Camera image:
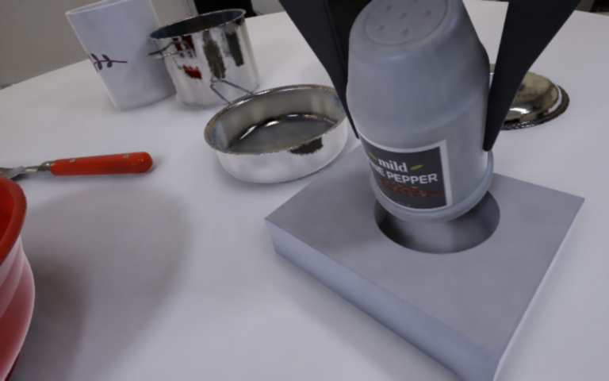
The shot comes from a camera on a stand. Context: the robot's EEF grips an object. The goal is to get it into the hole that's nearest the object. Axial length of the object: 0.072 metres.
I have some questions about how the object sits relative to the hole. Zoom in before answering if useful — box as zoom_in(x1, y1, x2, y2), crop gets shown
zoom_in(230, 0, 590, 360)
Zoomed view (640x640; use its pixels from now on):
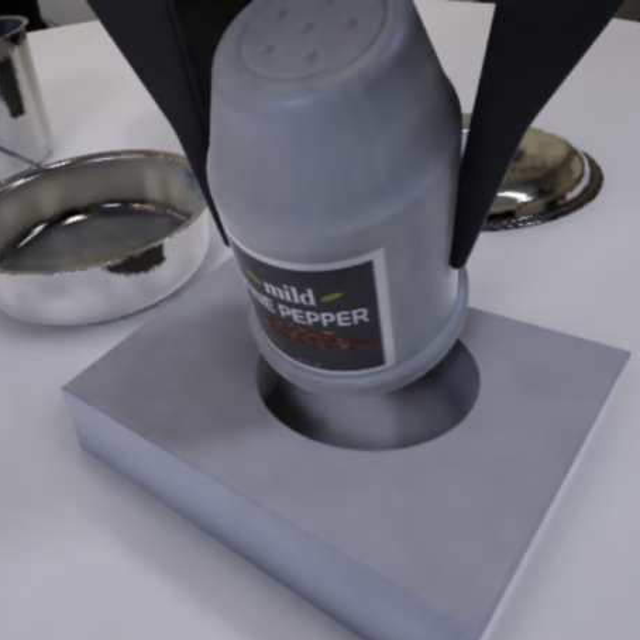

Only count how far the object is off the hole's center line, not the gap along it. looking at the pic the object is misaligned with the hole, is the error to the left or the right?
to the left

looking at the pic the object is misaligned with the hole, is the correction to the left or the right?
to the right
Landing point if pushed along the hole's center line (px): (351, 345)

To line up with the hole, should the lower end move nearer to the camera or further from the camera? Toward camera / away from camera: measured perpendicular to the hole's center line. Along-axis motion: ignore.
Nearer

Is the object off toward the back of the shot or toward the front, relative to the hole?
Toward the back
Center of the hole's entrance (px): (362, 369)

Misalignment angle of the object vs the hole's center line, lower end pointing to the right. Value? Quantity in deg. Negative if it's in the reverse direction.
5

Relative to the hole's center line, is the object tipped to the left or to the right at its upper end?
Left
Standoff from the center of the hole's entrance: 12.4 mm

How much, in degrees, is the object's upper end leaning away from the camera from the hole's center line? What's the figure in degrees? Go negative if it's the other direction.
-25

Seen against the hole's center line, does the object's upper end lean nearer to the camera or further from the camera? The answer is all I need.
Nearer
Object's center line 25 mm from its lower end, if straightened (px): (357, 202)
